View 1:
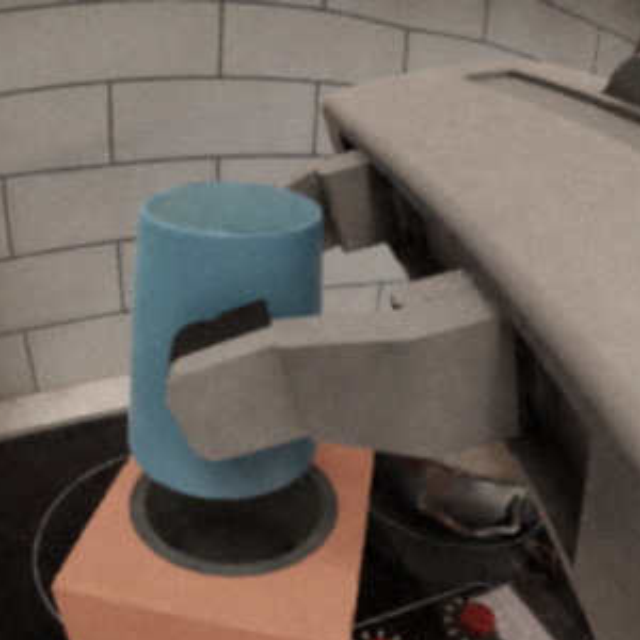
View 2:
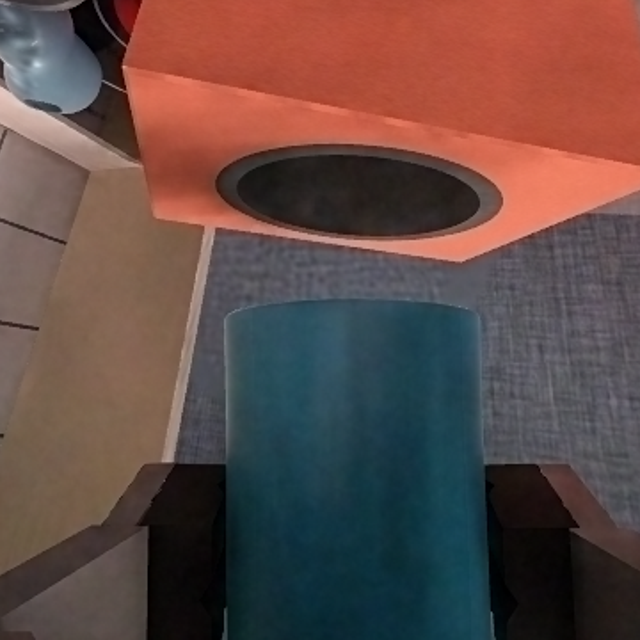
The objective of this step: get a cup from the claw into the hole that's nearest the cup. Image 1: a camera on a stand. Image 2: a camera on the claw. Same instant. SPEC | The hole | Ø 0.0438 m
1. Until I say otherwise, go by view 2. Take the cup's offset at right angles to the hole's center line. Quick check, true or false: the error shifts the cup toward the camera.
False
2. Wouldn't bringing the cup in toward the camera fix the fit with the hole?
Yes
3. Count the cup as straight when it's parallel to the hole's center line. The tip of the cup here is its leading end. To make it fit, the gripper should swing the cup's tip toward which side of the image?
Right
